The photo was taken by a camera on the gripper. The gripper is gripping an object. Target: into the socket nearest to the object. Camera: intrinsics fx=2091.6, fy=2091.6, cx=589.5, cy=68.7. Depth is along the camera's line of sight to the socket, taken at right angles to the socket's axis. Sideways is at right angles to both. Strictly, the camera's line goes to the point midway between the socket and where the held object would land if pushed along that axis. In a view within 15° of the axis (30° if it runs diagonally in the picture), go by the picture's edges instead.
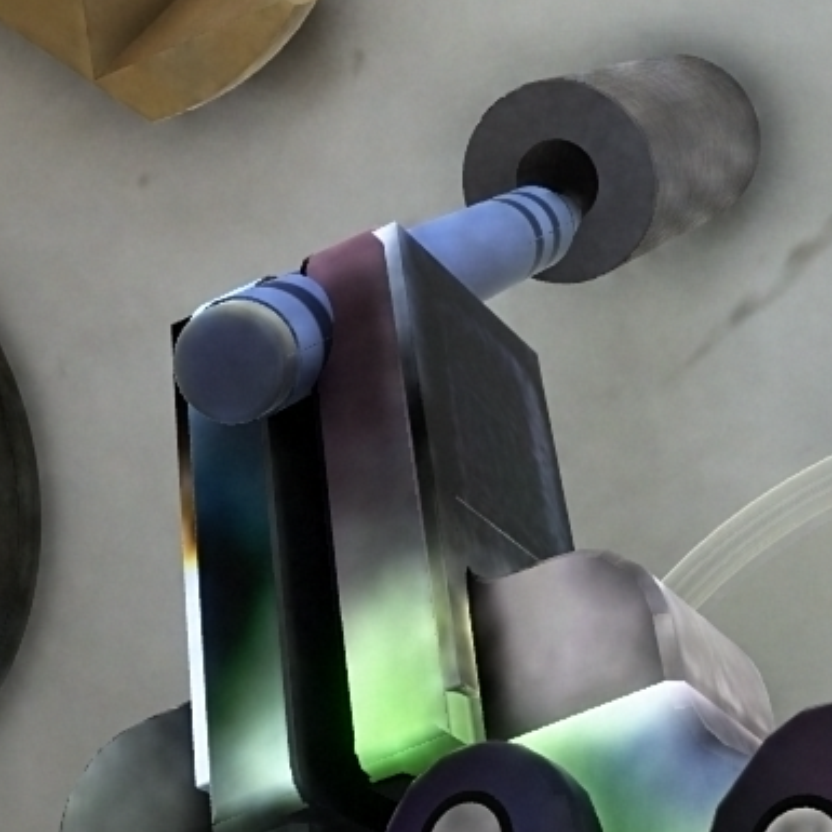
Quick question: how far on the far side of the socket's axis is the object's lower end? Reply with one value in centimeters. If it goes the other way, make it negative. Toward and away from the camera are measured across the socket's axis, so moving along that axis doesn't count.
-0.2
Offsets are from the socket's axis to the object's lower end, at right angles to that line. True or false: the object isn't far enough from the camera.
True
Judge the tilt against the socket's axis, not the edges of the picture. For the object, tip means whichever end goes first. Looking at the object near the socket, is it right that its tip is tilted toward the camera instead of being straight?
No
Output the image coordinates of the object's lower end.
[565, 213]
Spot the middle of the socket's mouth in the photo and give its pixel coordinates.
[557, 182]
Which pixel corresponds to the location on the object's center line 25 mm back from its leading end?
[495, 245]
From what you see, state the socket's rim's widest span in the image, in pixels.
87
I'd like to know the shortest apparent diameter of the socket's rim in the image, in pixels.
81
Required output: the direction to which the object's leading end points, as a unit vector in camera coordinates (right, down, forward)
[0.24, -0.04, 0.97]
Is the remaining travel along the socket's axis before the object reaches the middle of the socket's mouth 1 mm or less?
no
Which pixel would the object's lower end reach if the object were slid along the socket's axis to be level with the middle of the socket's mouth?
[587, 204]
